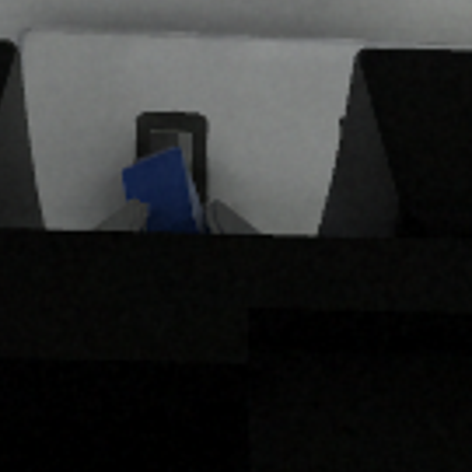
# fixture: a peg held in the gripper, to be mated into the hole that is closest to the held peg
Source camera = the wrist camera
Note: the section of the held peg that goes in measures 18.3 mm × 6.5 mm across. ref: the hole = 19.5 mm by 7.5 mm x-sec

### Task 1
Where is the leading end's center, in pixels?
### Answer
(175, 210)
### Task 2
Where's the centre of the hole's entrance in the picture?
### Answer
(171, 194)
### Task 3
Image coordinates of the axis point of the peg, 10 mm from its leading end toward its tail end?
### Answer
(175, 229)
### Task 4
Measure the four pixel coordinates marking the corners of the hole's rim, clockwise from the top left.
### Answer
(149, 128), (194, 129), (193, 263), (146, 263)
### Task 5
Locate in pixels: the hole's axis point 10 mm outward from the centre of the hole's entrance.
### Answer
(185, 194)
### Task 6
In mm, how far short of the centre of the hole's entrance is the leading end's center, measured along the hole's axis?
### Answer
Can't tell exactly when looking along the axis: about 0 to 18 mm. A side view would settle it.
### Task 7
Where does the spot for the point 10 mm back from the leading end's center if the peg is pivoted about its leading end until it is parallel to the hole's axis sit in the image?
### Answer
(190, 211)
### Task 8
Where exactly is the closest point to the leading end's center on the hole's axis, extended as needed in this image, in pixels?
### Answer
(175, 194)
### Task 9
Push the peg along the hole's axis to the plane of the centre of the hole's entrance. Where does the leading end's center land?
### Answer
(171, 210)
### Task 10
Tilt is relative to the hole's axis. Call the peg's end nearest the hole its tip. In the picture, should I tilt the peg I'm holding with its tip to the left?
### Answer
Yes
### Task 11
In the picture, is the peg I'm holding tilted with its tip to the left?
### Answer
No
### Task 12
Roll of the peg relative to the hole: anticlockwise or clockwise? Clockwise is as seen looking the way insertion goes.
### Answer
Anticlockwise
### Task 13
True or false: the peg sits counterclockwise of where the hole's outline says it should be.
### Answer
True.
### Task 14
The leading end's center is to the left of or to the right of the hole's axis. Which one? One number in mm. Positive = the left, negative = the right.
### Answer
0.0
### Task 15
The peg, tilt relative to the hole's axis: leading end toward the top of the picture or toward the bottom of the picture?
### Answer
Up
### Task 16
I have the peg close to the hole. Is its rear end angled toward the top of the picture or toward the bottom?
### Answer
Bottom
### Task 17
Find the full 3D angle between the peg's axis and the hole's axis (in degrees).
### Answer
19
